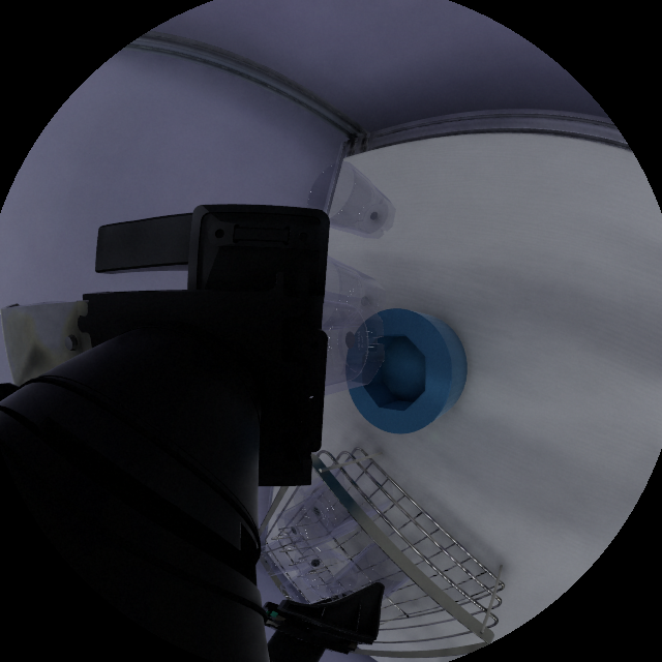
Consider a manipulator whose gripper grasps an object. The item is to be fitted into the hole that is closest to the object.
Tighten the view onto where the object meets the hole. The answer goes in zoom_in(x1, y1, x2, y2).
zoom_in(240, 240, 510, 510)
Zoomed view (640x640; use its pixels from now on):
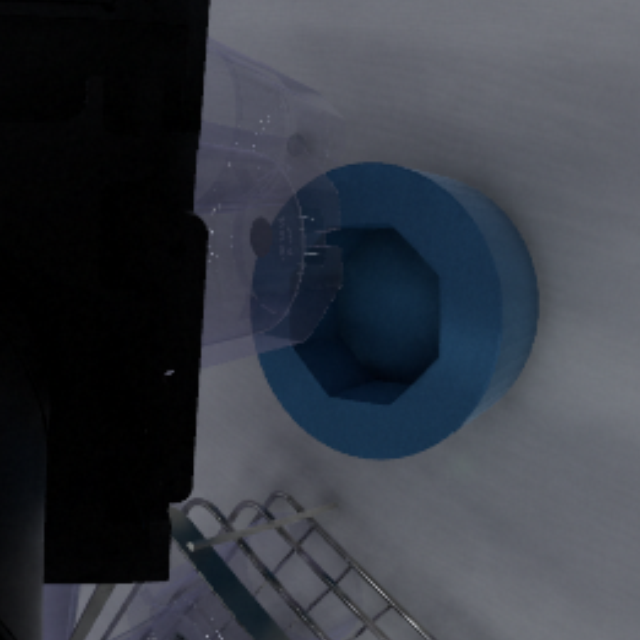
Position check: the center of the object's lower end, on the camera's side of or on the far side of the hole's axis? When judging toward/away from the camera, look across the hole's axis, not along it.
Camera's side
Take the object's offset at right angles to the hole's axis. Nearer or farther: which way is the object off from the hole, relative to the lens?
Nearer
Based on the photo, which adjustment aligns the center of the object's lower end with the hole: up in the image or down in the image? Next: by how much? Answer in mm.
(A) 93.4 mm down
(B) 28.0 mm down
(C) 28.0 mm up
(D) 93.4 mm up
B
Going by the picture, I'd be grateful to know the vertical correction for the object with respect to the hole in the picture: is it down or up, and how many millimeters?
Down, 28.0 mm
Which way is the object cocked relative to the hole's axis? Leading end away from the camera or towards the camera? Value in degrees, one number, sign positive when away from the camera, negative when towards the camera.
-15.5
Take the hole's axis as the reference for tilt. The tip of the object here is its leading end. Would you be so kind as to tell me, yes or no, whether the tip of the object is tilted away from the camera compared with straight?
No
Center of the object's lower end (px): (279, 241)
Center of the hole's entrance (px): (358, 314)
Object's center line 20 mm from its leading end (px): (224, 243)
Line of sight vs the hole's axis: 33.3°
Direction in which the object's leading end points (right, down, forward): [0.89, 0.00, 0.46]
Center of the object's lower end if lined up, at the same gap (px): (261, 329)
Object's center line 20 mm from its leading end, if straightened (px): (235, 241)
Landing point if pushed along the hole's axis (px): (375, 242)
